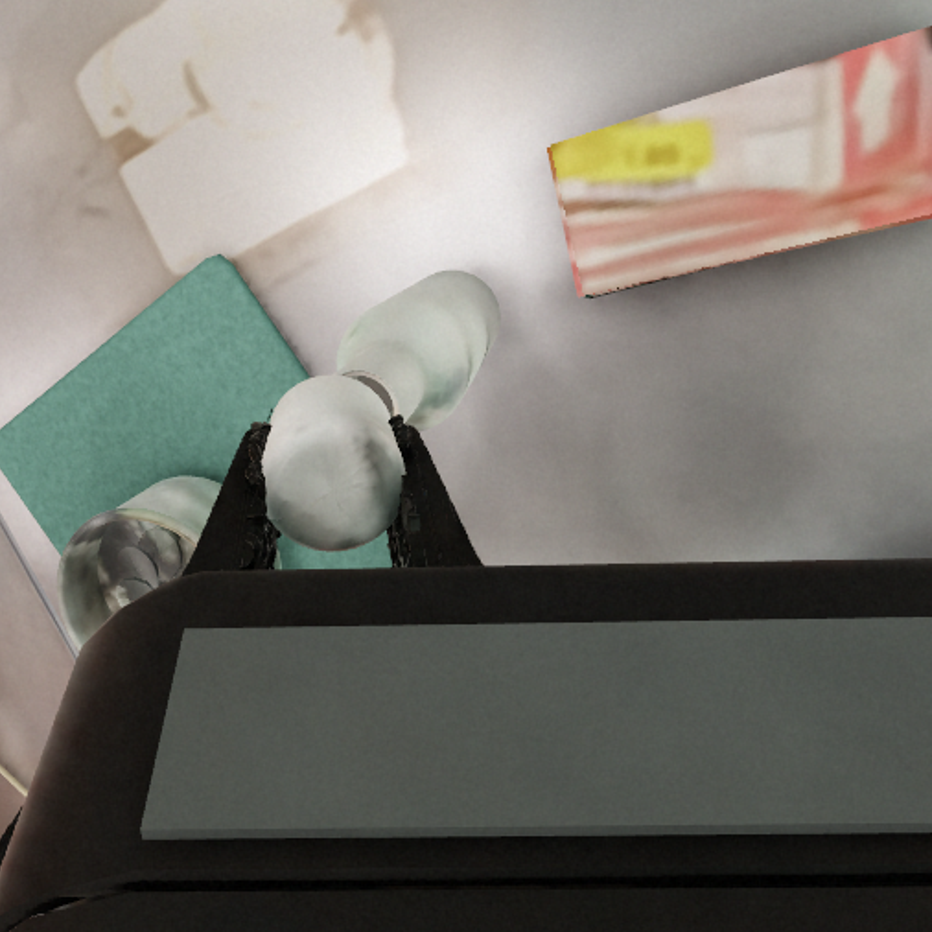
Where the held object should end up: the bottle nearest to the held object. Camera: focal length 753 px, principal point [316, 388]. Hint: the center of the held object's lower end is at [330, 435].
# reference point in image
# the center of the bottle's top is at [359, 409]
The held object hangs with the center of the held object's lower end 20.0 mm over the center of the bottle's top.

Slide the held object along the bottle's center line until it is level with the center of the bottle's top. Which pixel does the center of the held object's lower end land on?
[359, 407]
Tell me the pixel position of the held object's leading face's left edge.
[268, 435]
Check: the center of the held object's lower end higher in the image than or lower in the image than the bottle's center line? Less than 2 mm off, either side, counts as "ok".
ok
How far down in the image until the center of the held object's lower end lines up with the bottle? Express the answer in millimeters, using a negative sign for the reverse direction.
0
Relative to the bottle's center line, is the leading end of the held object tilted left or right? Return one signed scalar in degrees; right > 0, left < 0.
-18
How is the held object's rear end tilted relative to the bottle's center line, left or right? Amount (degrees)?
Right, 18°
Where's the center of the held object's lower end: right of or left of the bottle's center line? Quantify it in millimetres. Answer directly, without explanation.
0 mm
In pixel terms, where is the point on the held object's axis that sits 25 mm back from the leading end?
[332, 485]
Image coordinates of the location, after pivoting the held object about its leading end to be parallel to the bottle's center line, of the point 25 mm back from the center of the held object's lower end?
[283, 482]
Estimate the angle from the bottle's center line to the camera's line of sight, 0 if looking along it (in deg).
22°
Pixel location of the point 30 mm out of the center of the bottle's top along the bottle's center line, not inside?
[314, 454]
